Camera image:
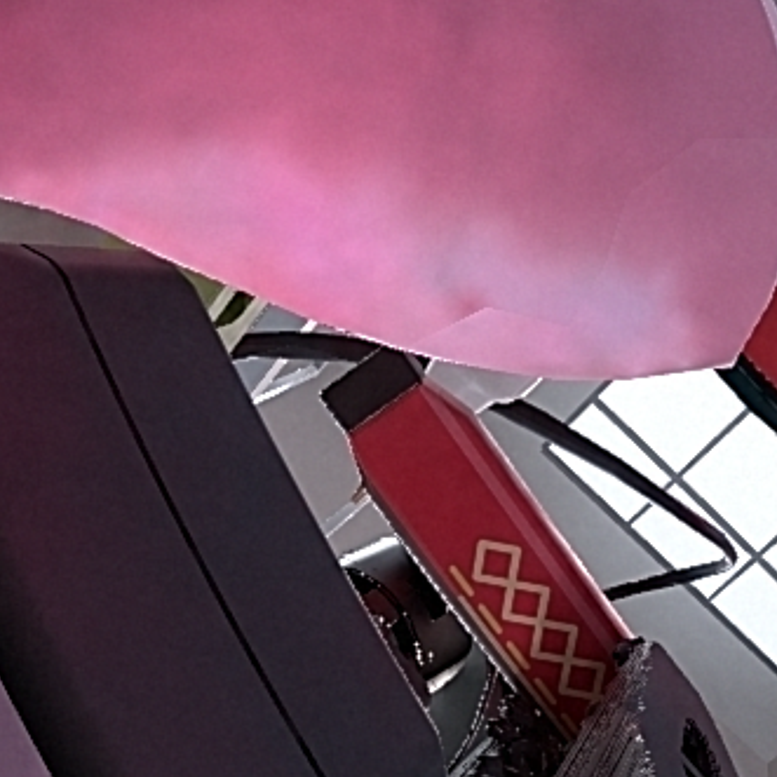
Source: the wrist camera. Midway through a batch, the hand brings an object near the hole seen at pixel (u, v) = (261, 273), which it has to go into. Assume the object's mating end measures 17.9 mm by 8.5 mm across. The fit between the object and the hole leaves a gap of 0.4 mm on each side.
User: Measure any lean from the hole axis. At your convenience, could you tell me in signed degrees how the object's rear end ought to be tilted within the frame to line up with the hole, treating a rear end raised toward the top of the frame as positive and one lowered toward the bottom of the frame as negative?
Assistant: +11.7°
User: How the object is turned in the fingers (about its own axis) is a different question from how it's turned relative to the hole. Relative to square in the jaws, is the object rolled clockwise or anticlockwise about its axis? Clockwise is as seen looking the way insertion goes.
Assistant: Clockwise
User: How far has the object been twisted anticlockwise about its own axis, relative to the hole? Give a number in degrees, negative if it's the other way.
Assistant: -9.6
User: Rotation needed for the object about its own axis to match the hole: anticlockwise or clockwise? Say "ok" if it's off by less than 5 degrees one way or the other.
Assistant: Anticlockwise
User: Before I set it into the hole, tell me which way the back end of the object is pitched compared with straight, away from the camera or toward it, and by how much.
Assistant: Away from the camera by 6.9°
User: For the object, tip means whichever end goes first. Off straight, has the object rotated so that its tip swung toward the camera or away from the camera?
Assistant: Toward the camera
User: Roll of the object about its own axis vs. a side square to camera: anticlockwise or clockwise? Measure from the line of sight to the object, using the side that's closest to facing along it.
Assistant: Anticlockwise
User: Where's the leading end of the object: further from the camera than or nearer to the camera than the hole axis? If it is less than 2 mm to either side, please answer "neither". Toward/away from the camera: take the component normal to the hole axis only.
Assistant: Further
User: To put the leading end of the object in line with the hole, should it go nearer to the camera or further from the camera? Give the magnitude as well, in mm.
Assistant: 12.3 mm nearer
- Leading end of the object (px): [358, 363]
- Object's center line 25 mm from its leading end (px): [459, 506]
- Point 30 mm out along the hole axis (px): [428, 429]
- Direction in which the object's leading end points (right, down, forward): [-0.55, -0.79, -0.27]
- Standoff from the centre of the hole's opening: 16.0 mm
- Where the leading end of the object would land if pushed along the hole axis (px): [277, 288]
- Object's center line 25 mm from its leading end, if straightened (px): [487, 484]
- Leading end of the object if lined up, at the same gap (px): [349, 355]
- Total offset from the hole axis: 12.3 mm
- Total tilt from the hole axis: 13.5 degrees
